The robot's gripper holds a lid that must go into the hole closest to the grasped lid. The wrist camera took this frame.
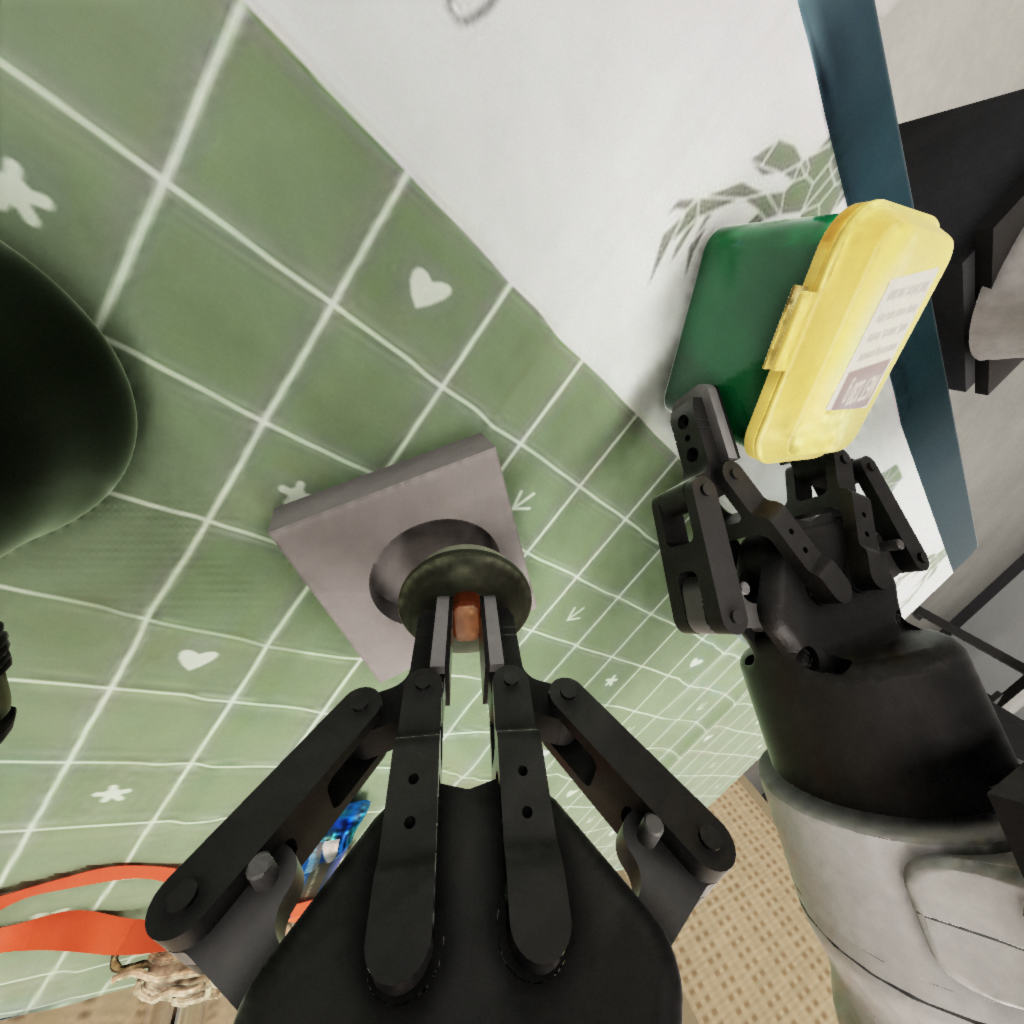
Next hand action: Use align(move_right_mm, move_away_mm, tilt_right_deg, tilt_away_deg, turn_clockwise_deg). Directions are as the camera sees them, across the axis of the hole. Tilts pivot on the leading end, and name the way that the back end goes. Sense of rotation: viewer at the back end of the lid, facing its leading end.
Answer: align(-9.8, -5.9, 15, 5, 0)
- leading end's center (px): (466, 586)
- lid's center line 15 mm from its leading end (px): (466, 609)
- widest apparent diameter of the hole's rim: 136 px
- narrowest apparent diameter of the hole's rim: 102 px
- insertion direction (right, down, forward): [-0.37, -0.47, 0.80]
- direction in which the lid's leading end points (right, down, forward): [-0.11, -0.49, 0.87]
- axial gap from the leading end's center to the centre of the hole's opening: 7.6 mm
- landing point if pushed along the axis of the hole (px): (461, 576)
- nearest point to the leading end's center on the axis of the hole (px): (442, 586)
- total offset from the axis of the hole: 11.4 mm
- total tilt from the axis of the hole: 15.9°
